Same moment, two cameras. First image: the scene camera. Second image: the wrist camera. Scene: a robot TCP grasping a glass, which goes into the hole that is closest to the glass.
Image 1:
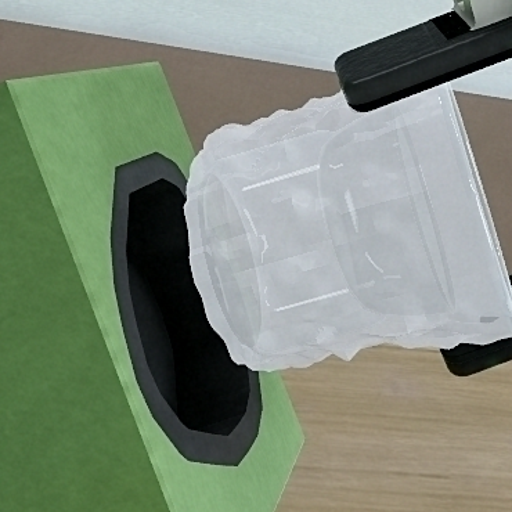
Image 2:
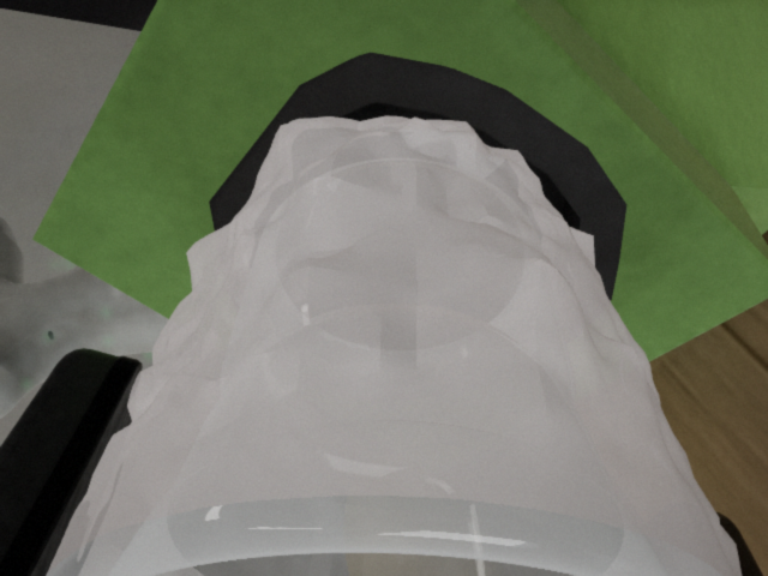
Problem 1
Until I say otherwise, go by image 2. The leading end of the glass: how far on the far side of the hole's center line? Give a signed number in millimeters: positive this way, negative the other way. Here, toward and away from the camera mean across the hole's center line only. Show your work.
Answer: Image 2: leading end at [382, 267], hole at [399, 273]
Image 1: leading end at [224, 253], hole at [189, 305]
Let g be the gap along the axis, d the offset away from image 2's camera, and s the offset to the right in image 2
s ≈ -3.0 mm
In image 2 it looks -0.5 mm out along the axis: 0.64 g + 0.77 d + 0.02 s = -0.5
In image 1 it looks 10.5 mm out along the axis: 0.94 g - 0.26 d + 0.23 s = 10.5
Solving: g = 9.6 mm, d = -8.5 mm
=> -8.5

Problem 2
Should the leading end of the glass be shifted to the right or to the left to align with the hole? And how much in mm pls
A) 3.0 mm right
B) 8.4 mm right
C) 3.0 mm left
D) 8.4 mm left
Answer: A

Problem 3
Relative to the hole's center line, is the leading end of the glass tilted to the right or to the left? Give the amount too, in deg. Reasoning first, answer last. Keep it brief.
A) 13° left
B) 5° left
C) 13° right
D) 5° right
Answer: Leading end at [382, 267]
30 mm back along its center line: [373, 432]
If it were straight, that would be at [352, 426]
The difference has a component of 21.2 px to the right
At about 8.48 px/mm, that's 21.2 / 8.48 = 2.5 mm
Its back end leans asin(2.5 / 30) = 5° that way, so its leading end points to the left
=> B

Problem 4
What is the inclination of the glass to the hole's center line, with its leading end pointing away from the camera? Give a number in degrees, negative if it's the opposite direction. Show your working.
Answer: Leading end at [382, 267]
30 mm back along its center line: [373, 432]
If it were straight, that would be at [352, 426]
The difference has a component of 3.8 px further from the camera
At about 5.05 px/mm, that's 3.8 / 5.05 = 0.8 mm
Its back end leans asin(0.8 / 30) = 2° that way, so its leading end points nearer to the camera
=> -2

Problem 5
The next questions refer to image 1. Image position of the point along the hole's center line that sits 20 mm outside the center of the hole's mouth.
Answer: [275, 274]

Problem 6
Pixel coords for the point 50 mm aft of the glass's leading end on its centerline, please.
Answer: [450, 191]

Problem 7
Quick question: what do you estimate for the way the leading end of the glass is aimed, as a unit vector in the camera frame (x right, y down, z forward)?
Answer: [-0.95, 0.29, 0.16]

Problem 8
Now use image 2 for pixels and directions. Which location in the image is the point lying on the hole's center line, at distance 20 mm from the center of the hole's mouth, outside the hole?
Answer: [387, 356]

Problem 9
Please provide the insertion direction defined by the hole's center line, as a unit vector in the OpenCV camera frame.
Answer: [0.11, -0.65, 0.75]

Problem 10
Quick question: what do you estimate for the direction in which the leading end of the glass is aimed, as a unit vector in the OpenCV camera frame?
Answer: [0.03, -0.68, 0.73]

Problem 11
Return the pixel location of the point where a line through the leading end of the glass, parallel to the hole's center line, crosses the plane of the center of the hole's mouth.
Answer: [388, 231]

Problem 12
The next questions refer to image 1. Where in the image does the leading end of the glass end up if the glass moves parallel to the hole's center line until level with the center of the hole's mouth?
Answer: [184, 267]
